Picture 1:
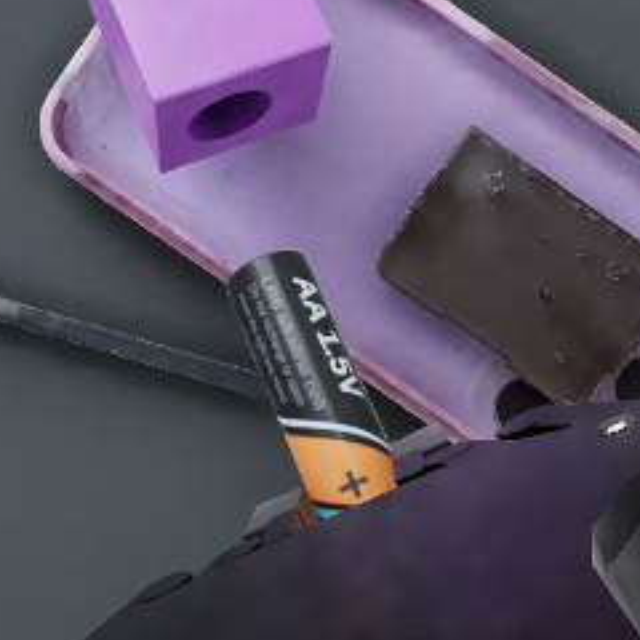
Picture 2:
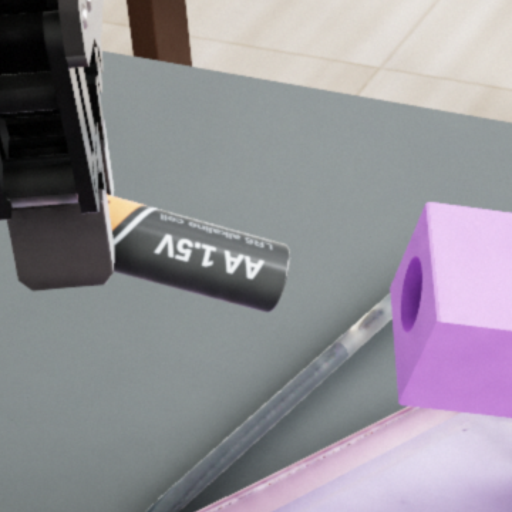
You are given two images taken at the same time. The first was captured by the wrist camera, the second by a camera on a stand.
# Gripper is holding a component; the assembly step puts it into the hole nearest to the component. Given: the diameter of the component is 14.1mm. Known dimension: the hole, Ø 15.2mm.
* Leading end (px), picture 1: [265, 271]
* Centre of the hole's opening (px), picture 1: [229, 116]
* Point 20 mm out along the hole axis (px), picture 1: [277, 222]
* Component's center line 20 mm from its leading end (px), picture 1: [310, 378]
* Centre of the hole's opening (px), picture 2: [411, 294]
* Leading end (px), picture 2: [279, 279]
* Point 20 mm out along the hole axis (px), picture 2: [312, 281]
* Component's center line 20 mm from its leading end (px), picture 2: [184, 253]
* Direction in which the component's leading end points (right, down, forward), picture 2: [0.94, 0.26, 0.24]
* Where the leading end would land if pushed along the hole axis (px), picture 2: [402, 294]
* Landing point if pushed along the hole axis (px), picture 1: [206, 138]

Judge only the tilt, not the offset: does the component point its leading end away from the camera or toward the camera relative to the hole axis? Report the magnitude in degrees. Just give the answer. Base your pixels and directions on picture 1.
Away, 9.7°

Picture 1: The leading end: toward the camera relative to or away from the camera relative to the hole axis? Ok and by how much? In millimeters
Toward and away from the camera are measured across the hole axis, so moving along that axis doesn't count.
Away, 4.4 mm

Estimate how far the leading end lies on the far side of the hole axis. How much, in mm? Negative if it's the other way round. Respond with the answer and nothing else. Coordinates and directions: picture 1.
4.4
